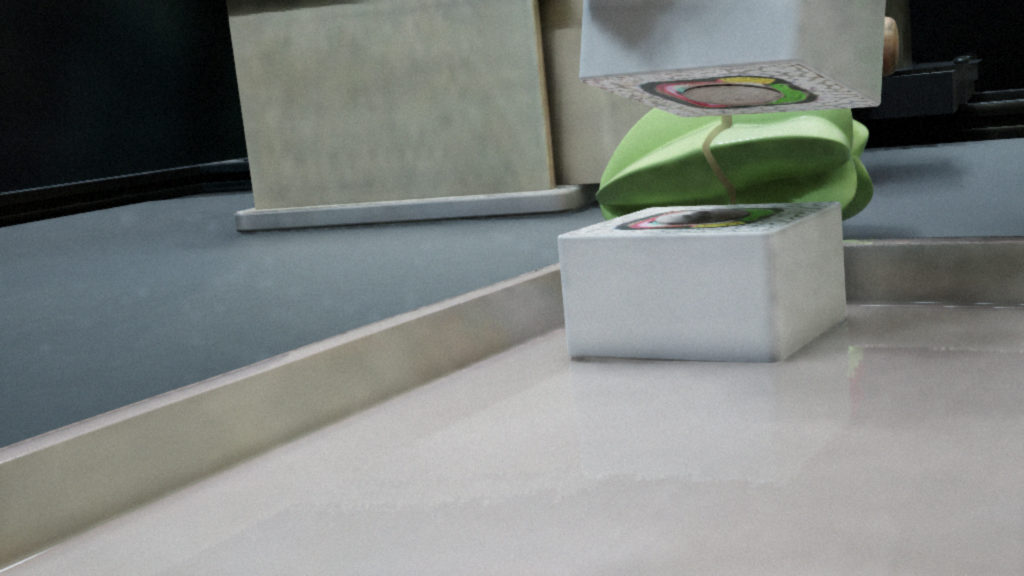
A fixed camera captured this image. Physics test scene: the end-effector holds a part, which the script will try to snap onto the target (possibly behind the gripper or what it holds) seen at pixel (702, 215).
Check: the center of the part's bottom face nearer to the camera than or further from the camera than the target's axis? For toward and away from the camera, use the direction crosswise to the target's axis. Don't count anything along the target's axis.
Nearer
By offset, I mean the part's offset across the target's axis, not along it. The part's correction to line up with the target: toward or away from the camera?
Away
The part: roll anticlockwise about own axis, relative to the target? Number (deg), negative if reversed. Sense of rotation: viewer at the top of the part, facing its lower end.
-3.3
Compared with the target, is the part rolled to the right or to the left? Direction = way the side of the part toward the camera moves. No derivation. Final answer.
Left
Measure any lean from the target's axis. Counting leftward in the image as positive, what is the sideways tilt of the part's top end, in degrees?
-6.7°
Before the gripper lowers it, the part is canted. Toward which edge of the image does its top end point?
Right
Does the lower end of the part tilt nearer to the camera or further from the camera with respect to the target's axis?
Nearer
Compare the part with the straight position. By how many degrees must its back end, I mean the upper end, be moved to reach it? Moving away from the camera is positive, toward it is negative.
-11.8°
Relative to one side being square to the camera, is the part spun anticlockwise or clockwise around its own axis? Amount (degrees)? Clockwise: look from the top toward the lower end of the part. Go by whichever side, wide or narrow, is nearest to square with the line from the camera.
Clockwise, 25.6 degrees
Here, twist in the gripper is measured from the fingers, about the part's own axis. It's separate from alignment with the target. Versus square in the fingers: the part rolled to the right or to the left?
Right
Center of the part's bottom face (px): (732, 96)
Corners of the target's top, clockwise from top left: (551, 233), (648, 204), (845, 197), (770, 228)
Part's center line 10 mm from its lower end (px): (735, 35)
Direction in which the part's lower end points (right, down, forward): [-0.06, 1.00, -0.02]
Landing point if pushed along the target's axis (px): (739, 213)
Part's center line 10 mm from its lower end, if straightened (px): (728, 34)
